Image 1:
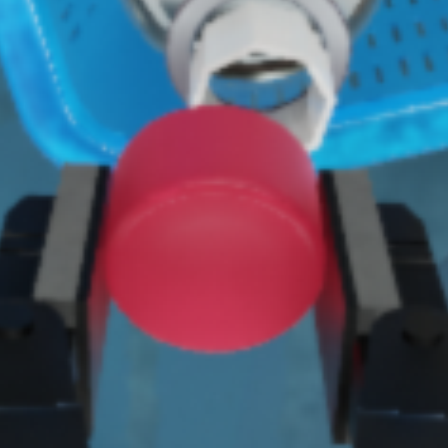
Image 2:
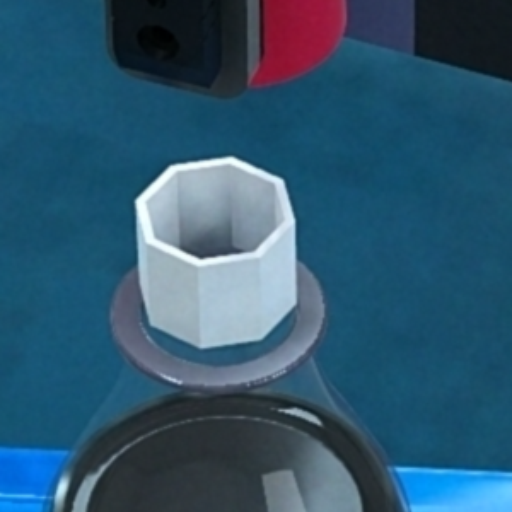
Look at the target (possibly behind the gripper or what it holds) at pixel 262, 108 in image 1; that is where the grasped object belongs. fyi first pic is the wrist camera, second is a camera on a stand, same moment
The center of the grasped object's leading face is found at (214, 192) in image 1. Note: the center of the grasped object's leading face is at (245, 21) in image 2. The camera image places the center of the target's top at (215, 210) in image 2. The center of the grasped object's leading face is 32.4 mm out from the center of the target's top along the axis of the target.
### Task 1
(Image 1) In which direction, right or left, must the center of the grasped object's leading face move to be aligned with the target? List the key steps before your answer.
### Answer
Leading end at (214, 192), target at (262, 108)
Gap along the axis ≈ 32.4 mm
Pushed straight on, it lands at (214, 93)
Its miss has a component of 46.7 px left
Scale that way ≈ 5.95 px/mm
Offset = 46.7 / 5.95 = 7.8 mm
Answer: right
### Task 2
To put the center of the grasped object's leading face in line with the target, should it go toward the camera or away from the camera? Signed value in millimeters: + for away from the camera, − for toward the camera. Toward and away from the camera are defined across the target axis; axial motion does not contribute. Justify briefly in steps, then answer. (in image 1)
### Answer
Image 1: leading end at (214, 192), target at (262, 108)
Image 2: leading end at (245, 21), target at (215, 210)
Let g be the gap along the axis, d the offset away from image 1's camera, and s the offset to the right in image 1
s ≈ -7.9 mm
In image 1 it looks 12.1 mm out along the axis: 0.47 g + 0.88 d + 0.03 s = 12.1
In image 2 it looks 28.1 mm out along the axis: 0.73 g + 0.21 d - 0.65 s = 28.1
Solving: g = 32.4 mm, d = -3.3 mm
Answer: 3.3
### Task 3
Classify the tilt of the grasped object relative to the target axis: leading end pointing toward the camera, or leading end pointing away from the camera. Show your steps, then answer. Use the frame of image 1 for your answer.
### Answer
If it were straight, the grasped object would be seen about 31° from end-on
It's seen about 33° from end-on
Its rear end leans 33 - 31 = 2° away from the camera, so its leading end points toward the camera
Answer: toward
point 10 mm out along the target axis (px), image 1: (263, 136)
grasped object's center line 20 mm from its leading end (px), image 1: (214, 273)
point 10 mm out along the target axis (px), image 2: (213, 162)
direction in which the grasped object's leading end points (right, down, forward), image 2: [0.04, 0.72, 0.69]
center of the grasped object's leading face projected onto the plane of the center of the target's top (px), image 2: (249, 181)
